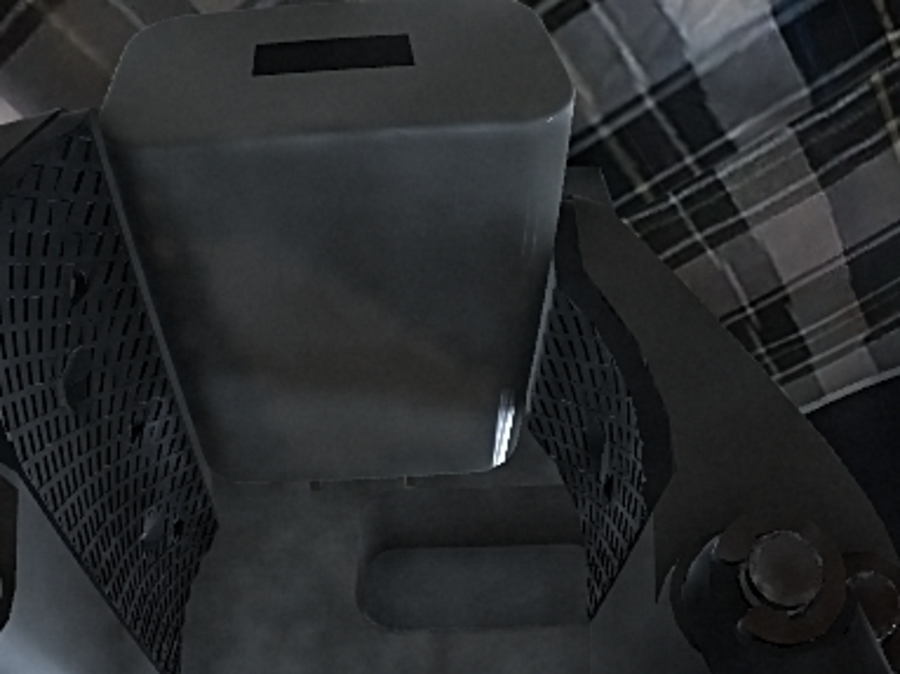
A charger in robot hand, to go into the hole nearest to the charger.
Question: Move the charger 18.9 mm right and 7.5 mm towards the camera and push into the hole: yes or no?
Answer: No. Swing the charger's tail end 2° away from the camera, pivoting on its leading end. Roll it 4° clockwise, as seen from its tail end. Then make that move, and slide it straight in.
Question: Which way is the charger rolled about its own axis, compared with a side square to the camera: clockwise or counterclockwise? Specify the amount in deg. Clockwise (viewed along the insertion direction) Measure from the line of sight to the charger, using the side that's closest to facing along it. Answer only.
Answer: Clockwise, 1°
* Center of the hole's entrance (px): x=496, y=554
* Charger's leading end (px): x=362, y=475
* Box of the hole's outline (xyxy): [353, 481, 641, 630]
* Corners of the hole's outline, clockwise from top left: x=360, y=489, x=619, y=481, x=641, y=620, x=353, y=630
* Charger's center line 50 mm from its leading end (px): x=343, y=186
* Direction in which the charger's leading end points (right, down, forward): [0.10, 0.71, 0.69]
